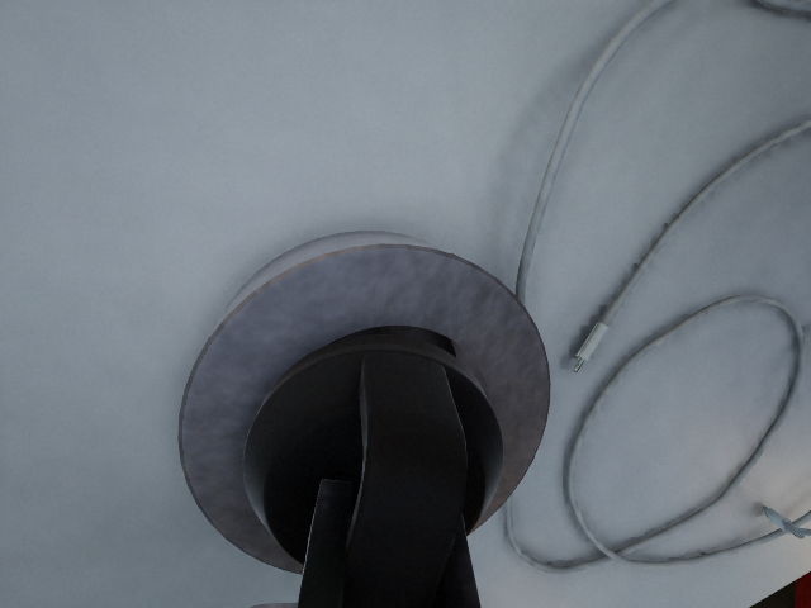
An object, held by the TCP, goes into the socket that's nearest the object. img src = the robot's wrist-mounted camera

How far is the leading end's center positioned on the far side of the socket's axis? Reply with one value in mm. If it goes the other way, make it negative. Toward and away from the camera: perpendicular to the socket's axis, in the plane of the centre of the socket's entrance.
-2.1
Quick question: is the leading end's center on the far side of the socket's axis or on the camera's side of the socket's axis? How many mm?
Camera's side, 2.1 mm
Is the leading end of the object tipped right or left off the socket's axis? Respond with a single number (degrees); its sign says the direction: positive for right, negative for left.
9
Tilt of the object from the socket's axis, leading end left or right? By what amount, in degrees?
Right, 9 degrees
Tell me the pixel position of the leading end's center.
[376, 443]
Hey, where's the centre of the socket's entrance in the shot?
[385, 430]
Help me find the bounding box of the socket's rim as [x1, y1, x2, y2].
[266, 325, 489, 523]
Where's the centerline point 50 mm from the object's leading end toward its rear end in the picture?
[381, 592]
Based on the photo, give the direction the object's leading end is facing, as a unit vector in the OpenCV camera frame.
[-0.09, -0.29, 0.95]
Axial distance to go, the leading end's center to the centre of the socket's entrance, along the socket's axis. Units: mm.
7.2 mm
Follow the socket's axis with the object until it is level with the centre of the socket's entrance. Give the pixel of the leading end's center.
[372, 430]
